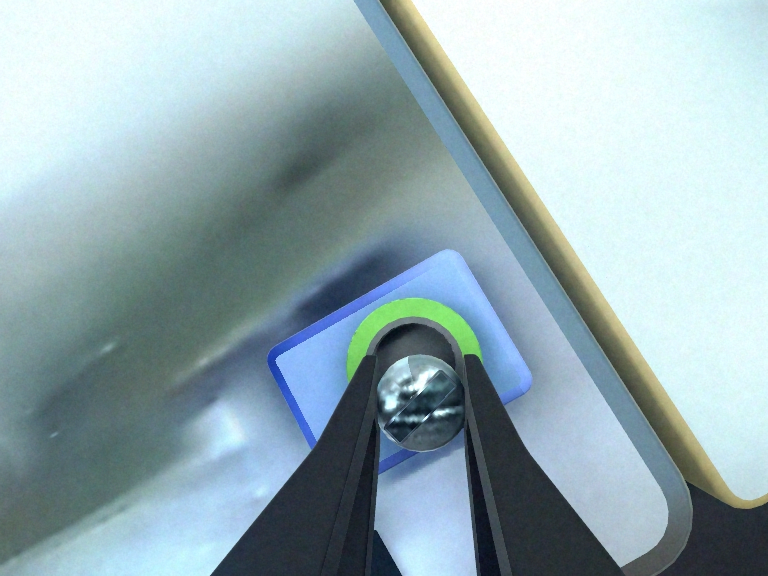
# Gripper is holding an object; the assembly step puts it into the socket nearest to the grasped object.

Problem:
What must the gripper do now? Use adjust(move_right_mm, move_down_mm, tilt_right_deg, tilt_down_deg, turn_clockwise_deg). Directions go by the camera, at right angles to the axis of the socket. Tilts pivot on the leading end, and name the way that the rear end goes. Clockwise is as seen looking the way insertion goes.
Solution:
adjust(-2.0, -8.0, 0, -3, 0)
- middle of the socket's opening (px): (413, 366)
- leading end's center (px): (420, 397)
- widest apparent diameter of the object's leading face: 89 px
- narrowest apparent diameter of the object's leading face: 86 px
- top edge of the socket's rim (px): (413, 322)
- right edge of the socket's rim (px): (457, 366)
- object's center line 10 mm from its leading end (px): (420, 405)
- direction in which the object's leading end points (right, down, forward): [0.09, 0.04, 1.00]

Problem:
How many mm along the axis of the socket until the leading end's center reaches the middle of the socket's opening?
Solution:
Unclear when looking along the axis: probably 0 to 12 mm. A side view would settle it.
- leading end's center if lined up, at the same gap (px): (413, 367)
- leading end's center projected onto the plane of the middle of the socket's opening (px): (421, 395)
